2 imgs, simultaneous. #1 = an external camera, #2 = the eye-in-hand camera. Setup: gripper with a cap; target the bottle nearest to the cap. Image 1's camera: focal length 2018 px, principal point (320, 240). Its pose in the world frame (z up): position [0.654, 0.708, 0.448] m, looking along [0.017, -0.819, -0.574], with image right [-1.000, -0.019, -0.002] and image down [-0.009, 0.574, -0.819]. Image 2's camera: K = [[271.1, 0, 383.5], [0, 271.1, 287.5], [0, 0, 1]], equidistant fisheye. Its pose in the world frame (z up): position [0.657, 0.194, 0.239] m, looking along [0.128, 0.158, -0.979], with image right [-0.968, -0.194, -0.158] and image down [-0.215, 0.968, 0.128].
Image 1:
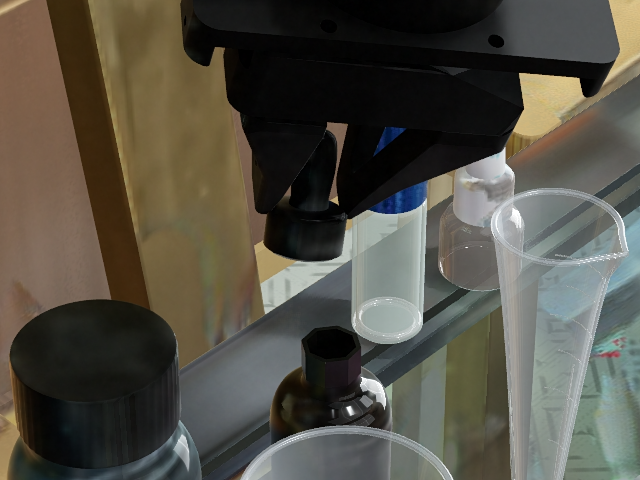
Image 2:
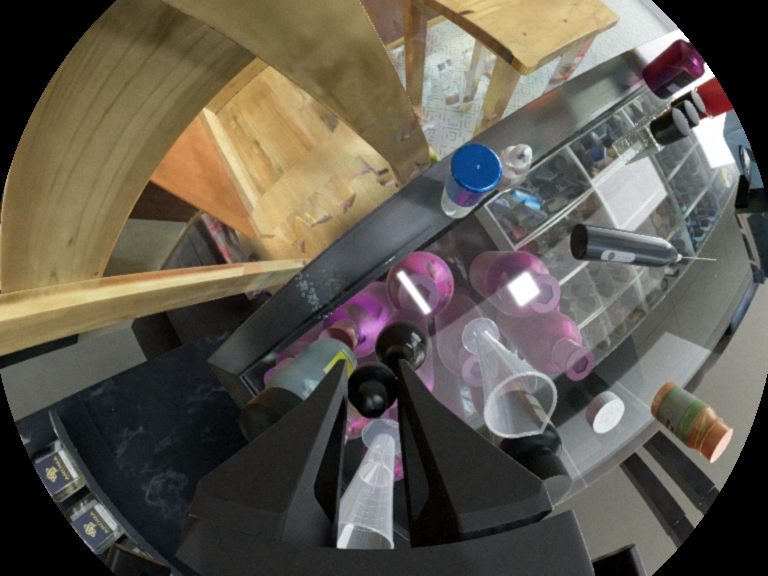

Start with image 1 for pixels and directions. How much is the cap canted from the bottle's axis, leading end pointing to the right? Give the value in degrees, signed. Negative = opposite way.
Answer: -7.6

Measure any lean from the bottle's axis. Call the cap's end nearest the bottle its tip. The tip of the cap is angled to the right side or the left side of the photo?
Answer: It is angled to the left side.

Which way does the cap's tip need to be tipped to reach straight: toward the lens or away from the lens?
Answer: Away from the lens, by 16.0°.

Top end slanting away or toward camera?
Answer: away
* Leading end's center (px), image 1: (302, 250)
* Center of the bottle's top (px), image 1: (331, 343)
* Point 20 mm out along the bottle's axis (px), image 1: (331, 286)
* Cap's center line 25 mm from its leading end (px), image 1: (314, 163)
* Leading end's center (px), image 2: (372, 384)
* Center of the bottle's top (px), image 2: (396, 364)
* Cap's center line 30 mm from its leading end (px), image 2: (371, 403)
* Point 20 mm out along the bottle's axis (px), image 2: (392, 379)
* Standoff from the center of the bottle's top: 31.3 mm
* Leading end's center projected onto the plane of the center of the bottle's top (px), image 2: (383, 358)
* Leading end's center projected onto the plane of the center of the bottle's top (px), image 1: (303, 340)

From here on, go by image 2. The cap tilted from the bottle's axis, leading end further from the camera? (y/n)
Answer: Yes

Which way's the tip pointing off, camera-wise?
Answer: Away from the camera.
